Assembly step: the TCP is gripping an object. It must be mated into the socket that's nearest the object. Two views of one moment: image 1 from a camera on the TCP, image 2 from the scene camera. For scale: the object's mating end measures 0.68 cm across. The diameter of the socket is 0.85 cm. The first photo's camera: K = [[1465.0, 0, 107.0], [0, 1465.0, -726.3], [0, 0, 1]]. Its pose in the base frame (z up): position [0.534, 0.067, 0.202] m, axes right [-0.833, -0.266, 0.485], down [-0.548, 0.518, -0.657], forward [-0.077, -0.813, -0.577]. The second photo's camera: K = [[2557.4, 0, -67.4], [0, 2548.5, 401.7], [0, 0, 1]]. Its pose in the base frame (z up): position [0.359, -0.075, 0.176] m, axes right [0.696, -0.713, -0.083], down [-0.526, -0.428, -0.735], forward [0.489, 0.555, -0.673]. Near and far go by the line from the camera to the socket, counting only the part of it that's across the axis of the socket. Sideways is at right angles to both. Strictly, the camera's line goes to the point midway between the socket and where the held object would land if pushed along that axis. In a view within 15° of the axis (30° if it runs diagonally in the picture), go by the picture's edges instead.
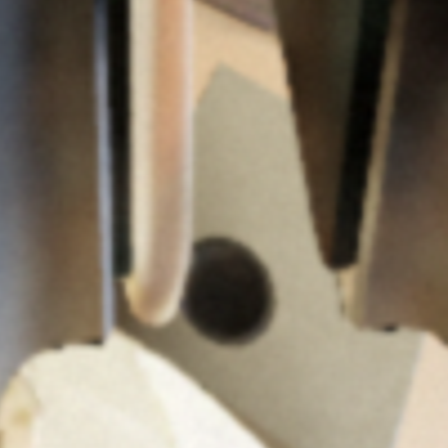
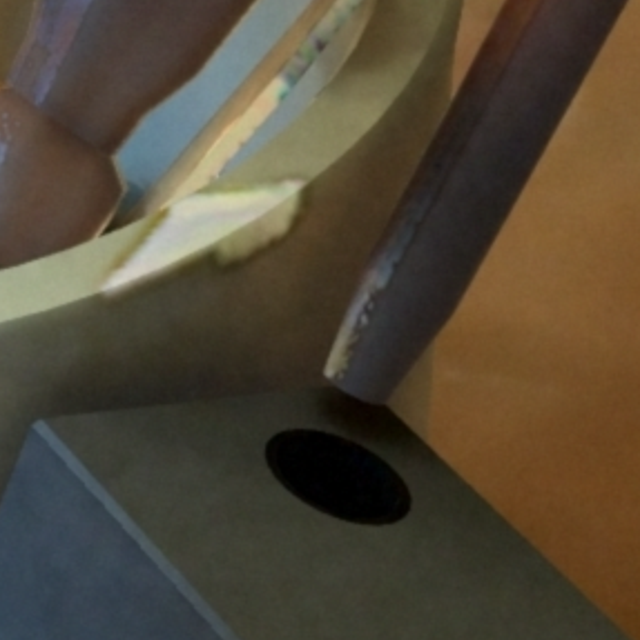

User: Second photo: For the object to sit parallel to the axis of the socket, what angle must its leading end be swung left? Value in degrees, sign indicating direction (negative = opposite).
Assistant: -2.9
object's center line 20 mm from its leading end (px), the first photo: [153, 163]
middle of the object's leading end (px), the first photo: [154, 298]
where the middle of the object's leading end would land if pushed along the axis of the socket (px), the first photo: [149, 312]
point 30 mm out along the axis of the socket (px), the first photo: [295, 94]
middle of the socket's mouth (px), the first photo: [225, 289]
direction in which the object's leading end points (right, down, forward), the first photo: [0.02, 0.91, 0.42]
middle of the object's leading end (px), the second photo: [355, 386]
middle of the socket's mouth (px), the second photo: [338, 476]
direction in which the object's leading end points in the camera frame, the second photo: [-0.40, 0.84, 0.36]
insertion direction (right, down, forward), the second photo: [-0.29, 0.80, 0.52]
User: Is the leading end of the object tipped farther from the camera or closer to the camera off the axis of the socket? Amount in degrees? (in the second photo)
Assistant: 11.1° closer
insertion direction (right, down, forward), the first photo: [-0.18, 0.89, 0.43]
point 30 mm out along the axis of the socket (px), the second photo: [527, 83]
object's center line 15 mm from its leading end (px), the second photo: [460, 194]
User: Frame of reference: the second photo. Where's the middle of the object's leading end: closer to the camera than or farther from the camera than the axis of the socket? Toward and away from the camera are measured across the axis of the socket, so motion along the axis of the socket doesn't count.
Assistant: farther
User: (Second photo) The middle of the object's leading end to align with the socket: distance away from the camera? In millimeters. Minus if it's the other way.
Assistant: -8
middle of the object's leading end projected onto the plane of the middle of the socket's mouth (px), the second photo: [342, 414]
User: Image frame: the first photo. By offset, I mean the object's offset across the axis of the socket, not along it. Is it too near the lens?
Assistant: Yes
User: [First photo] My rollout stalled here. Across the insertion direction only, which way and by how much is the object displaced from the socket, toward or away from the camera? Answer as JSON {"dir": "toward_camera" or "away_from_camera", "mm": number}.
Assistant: {"dir": "toward_camera", "mm": 6}
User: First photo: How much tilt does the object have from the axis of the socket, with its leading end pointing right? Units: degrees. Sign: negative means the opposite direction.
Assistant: 11.0
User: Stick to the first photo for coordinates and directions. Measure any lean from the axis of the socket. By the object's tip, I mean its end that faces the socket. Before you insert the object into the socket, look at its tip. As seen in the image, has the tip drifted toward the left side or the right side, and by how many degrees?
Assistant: The right side, 11.0 degrees
